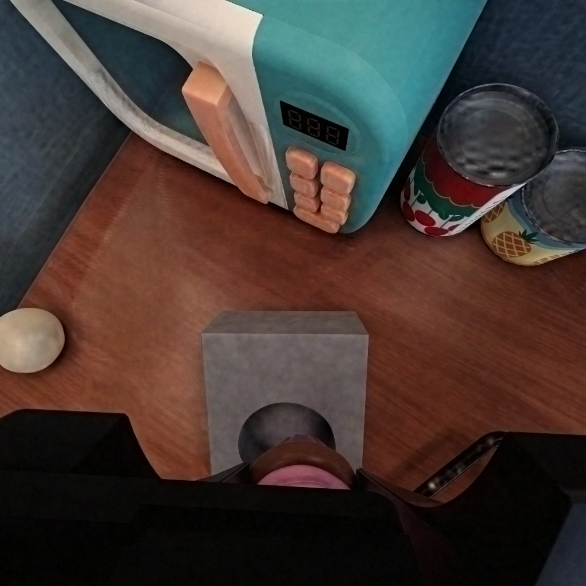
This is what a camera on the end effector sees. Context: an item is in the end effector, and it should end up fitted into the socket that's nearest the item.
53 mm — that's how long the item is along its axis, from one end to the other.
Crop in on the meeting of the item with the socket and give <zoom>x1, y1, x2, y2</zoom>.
<zoom>170, 366, 390, 586</zoom>
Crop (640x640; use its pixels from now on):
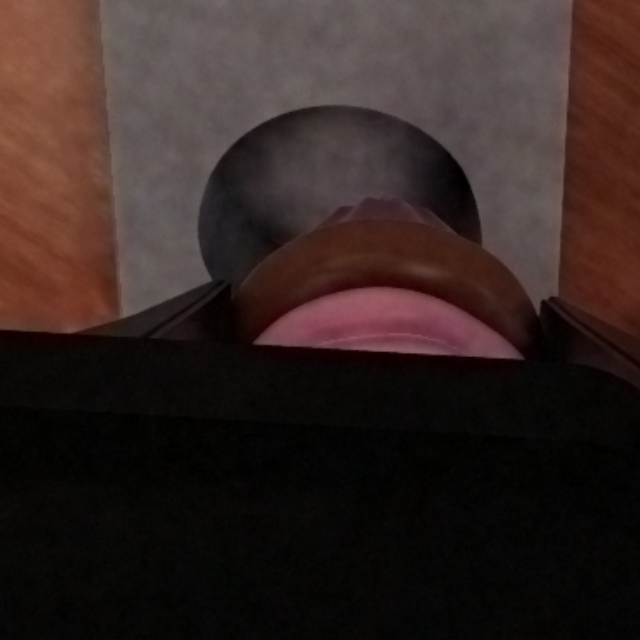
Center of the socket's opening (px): (339, 234)
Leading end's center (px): (383, 257)
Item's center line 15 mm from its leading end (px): (383, 326)
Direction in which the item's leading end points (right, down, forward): [0.03, -0.23, 0.97]
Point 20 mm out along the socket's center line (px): (332, 321)
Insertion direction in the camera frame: [0.04, -0.21, 0.98]
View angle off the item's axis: 42°
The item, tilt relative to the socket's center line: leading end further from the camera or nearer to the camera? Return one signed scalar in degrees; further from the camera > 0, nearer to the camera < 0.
-1
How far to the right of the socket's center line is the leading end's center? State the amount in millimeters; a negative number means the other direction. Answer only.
+8.3
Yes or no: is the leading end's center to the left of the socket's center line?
No
